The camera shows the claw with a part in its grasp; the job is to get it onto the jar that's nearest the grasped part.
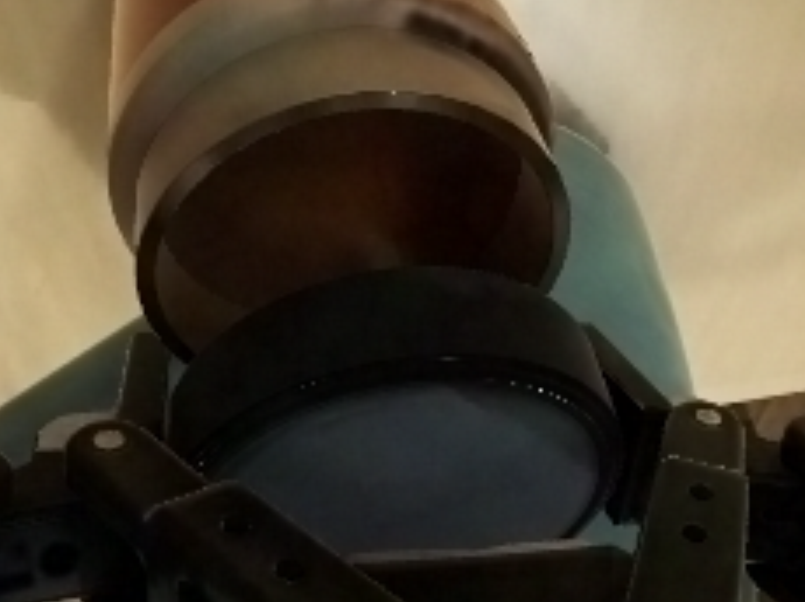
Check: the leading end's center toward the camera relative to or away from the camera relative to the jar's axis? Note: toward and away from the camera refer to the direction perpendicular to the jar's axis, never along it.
away
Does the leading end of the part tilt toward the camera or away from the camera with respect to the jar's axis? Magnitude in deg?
away, 4°
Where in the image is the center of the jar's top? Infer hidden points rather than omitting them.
(359, 274)
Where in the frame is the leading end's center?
(385, 428)
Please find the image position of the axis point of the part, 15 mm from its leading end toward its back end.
(398, 503)
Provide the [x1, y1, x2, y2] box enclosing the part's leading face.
[163, 264, 595, 540]
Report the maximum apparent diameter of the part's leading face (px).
437 px
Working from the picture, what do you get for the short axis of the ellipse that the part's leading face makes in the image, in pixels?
267 px
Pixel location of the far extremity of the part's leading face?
(405, 534)
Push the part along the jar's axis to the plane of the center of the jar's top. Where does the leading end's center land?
(377, 388)
